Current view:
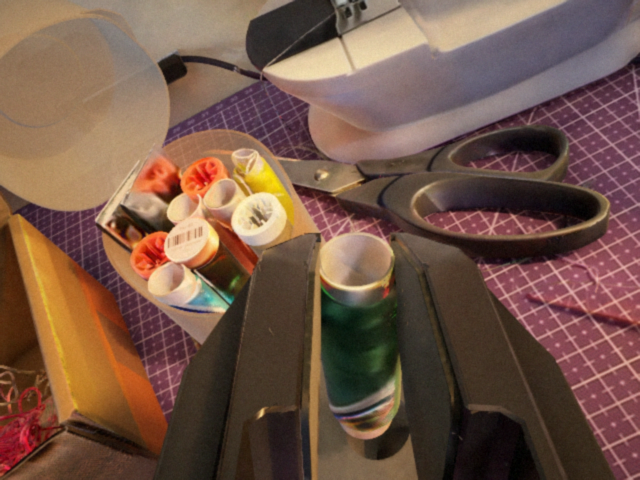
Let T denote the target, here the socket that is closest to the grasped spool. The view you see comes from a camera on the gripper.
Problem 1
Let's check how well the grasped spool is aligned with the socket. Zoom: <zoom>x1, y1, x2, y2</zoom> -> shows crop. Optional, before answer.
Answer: <zoom>120, 150, 450, 480</zoom>
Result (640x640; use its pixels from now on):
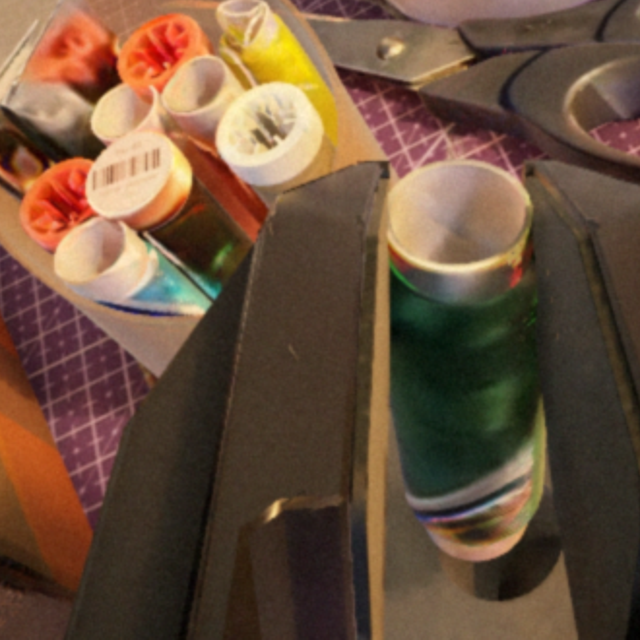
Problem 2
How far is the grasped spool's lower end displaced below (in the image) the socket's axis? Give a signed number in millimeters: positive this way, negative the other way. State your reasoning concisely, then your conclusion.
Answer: Leading end at [475, 510], socket at [498, 532]
Gap along the axis ≈ 15.9 mm
Pushed straight in, it lands at [507, 546]
Its miss has a component of 15.2 px toward the bottom of the picture
Scale that way ≈ 7.4 px/mm
Offset = 15.2 / 7.4 = 2.1 mm
Answer: 2.1
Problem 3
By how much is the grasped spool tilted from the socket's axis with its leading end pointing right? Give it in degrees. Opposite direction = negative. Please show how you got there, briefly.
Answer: Leading end at [475, 510]
50 mm back along its center line: [459, 255]
If it were straight, that would be at [319, 337]
The difference has a component of 134.1 px right
At about 10.55 px/mm, that's 134.1 / 10.55 = 12.7 mm
Its back end leans asin(12.7 / 50) = 15° that way, so its leading end points left
Answer: -15
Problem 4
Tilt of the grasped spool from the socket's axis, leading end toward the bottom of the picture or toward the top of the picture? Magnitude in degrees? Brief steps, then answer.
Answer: Leading end at [475, 510]
50 mm back along its center line: [459, 255]
If it were straight, that would be at [319, 337]
The difference has a component of 70.0 px toward the top of the picture
At about 9.71 px/mm, that's 70.0 / 9.71 = 7.2 mm
Its back end leans asin(7.2 / 50) = 8° that way, so its leading end points toward the bottom of the picture
Answer: 8° down
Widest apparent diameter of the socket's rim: 135 px
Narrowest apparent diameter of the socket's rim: 127 px
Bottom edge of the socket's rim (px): [502, 601]
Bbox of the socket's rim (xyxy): [435, 467, 564, 601]
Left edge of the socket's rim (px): [435, 539]
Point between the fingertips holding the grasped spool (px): [455, 181]
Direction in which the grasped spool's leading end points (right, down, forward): [0.09, 0.69, 0.72]
